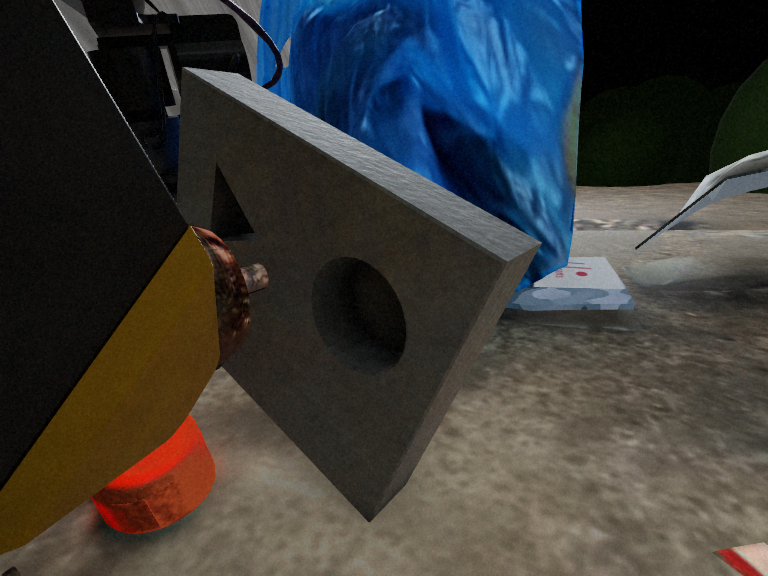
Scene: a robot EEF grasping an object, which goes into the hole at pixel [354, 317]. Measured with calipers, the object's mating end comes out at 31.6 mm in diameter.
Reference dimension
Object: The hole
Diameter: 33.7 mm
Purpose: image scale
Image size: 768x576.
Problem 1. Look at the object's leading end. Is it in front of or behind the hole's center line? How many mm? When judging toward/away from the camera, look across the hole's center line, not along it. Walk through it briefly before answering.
Leading end at (260, 276), hole at (354, 317)
Gap along the axis ≈ 16.8 mm
Pushed straight in, it lands at (309, 261)
Its miss has a component of 22.2 px away from the viewer
Scale that way ≈ 2.41 px/mm
Offset = 22.2 / 2.41 = 9.2 mm
Answer: 9.2 mm behind
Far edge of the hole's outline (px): (317, 328)
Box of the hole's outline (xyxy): [311, 257, 406, 374]
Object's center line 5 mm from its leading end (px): (242, 281)
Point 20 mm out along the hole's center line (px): (298, 344)
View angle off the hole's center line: 47°
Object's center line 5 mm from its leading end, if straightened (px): (243, 281)
